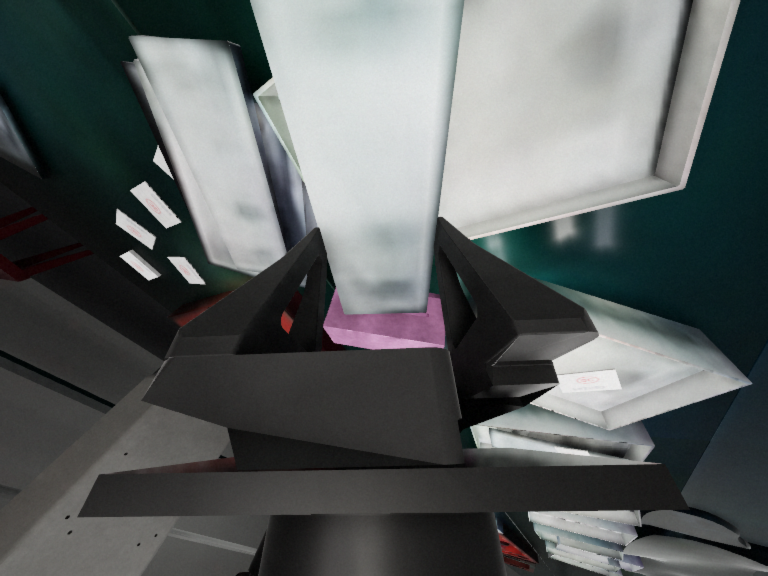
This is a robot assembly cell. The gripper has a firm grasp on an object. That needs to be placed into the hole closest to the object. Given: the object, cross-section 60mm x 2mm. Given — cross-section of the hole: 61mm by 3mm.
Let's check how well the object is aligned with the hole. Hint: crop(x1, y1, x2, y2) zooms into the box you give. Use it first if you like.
crop(170, 0, 620, 450)
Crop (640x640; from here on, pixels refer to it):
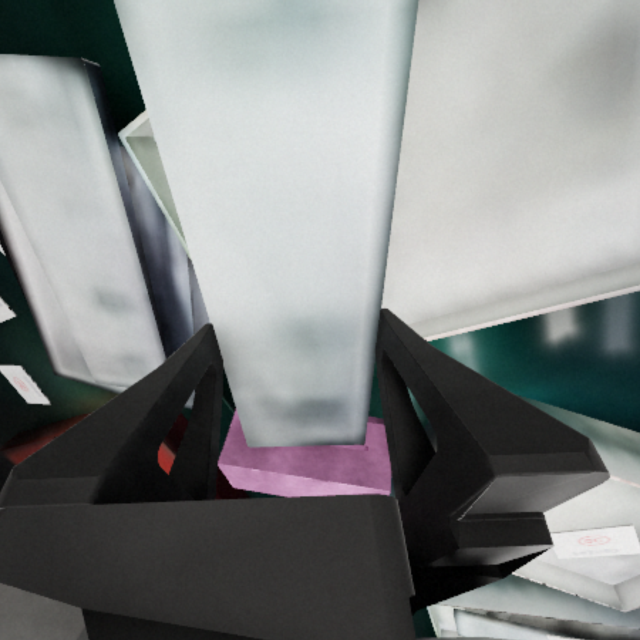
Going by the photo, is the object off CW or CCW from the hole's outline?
It's off 10° CCW.
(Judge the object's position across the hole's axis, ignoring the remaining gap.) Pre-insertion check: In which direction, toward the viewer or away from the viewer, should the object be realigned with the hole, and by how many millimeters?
Away from the viewer, 5 mm
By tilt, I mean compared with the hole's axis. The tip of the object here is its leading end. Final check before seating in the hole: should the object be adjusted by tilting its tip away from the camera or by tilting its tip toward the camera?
It should be adjusted by tilting its tip 13° away from the camera.
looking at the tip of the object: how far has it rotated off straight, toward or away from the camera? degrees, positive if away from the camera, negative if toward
-13°
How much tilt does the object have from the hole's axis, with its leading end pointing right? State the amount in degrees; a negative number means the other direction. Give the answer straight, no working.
+1
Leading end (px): [306, 444]
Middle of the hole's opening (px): [311, 440]
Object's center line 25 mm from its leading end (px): [303, 410]
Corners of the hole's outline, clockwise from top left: [257, 430], [368, 446], [367, 451], [255, 434]
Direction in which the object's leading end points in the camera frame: [0.06, 0.69, 0.72]
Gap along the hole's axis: 0.7 cm
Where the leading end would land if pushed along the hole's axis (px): [306, 449]
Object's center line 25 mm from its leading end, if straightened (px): [304, 420]
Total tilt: 13°
